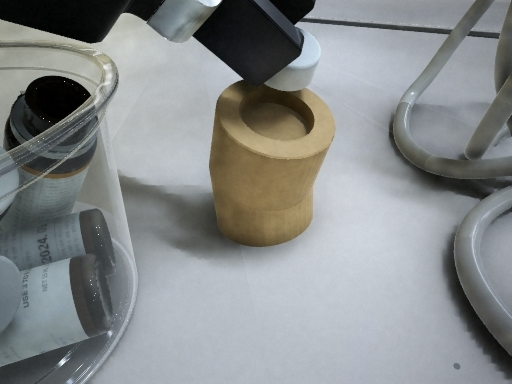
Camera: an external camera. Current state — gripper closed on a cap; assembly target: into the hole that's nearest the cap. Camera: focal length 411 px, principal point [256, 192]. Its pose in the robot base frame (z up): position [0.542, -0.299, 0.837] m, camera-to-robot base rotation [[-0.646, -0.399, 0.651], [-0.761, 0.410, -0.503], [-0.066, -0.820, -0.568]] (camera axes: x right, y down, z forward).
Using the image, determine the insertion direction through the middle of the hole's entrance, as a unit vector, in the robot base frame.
[0.36, 0.00, -0.93]

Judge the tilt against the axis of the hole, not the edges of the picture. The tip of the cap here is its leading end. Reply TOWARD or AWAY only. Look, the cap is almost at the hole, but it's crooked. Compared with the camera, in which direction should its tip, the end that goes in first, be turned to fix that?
TOWARD

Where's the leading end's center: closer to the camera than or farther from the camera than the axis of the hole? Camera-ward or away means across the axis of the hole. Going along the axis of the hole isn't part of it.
farther

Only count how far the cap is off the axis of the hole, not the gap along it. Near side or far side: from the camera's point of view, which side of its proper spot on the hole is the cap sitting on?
Far side

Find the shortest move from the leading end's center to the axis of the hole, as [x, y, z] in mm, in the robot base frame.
[-9.8, 9.7, -3.7]

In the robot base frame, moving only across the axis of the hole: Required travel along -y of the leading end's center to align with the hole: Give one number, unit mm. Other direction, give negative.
-9.7

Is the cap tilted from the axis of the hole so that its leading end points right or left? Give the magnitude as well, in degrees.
1 degree left

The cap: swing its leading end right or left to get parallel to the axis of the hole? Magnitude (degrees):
1 degree right

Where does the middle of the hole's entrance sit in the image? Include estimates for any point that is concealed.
[277, 113]

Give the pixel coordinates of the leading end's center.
[282, 68]

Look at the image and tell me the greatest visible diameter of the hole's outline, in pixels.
77

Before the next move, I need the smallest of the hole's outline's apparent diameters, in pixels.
49

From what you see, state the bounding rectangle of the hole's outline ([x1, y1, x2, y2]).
[238, 89, 314, 140]

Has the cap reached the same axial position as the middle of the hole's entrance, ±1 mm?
no

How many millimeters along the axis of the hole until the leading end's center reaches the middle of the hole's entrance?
8.1 mm

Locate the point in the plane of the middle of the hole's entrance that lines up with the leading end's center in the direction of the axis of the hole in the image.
[277, 87]

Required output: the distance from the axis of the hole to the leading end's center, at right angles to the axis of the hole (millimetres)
14.3
